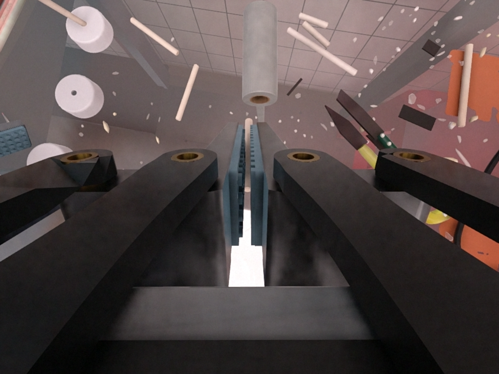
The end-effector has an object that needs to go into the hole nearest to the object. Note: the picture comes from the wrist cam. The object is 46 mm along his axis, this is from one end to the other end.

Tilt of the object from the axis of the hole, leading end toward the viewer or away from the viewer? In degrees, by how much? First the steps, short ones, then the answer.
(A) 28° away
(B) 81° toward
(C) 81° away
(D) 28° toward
If it were straight, the object would be seen about 71° from end-on
It's seen about 43° from end-on
Its tail end leans 71 - 43 = 28° toward the viewer, so its leading end points away from the viewer
Final answer: A
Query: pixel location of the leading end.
(248, 120)
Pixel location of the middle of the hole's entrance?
(259, 99)
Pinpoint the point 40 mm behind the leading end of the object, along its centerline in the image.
(247, 179)
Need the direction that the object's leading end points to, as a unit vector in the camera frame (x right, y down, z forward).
[0.01, -0.86, 0.51]
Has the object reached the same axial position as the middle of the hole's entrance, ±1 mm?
No
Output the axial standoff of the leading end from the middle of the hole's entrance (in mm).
11.1 mm
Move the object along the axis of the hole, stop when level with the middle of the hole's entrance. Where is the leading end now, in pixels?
(249, 101)
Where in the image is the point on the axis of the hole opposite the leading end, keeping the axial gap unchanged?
(259, 119)
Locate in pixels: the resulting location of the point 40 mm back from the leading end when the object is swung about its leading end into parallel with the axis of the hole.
(248, 190)
